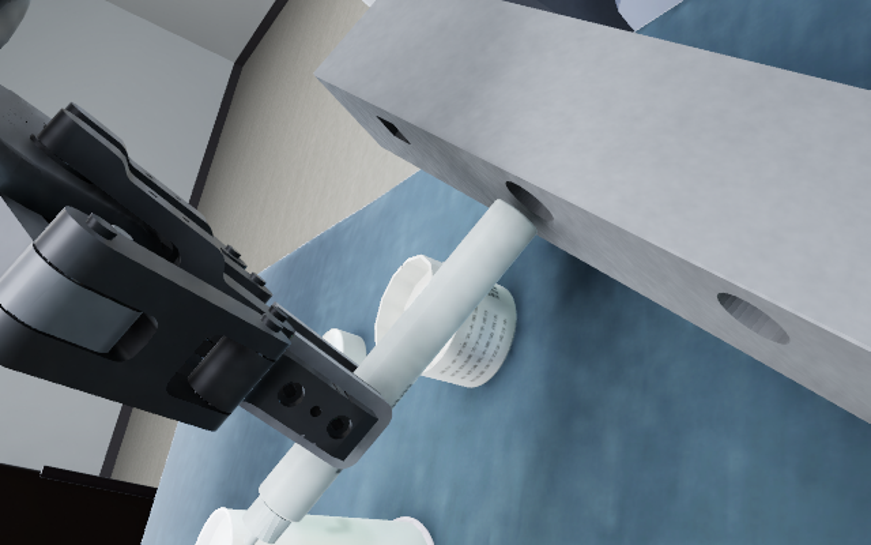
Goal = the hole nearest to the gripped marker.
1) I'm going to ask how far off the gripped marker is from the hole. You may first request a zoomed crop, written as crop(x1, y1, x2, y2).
crop(400, 120, 660, 380)
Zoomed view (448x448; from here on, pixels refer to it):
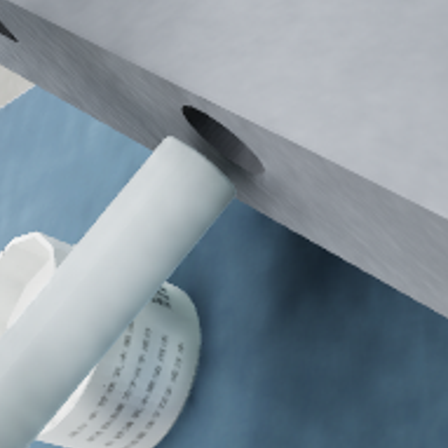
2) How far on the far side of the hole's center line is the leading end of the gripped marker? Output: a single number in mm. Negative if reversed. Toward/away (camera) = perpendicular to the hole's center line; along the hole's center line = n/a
+11
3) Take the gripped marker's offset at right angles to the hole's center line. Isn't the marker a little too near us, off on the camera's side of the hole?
No
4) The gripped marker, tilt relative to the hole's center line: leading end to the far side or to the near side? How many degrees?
near side, 1°
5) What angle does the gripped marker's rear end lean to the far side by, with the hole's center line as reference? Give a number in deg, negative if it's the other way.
+1
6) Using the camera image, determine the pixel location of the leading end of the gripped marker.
(202, 164)
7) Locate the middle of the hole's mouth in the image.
(222, 140)
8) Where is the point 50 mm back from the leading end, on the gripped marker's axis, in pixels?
(10, 396)
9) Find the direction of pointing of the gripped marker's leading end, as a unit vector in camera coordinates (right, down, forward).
[0.64, -0.77, 0.04]
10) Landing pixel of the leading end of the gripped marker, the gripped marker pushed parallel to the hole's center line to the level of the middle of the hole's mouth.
(213, 151)
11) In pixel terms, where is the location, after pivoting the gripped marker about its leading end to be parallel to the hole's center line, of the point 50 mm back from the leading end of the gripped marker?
(10, 397)
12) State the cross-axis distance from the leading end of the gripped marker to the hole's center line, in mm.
11 mm
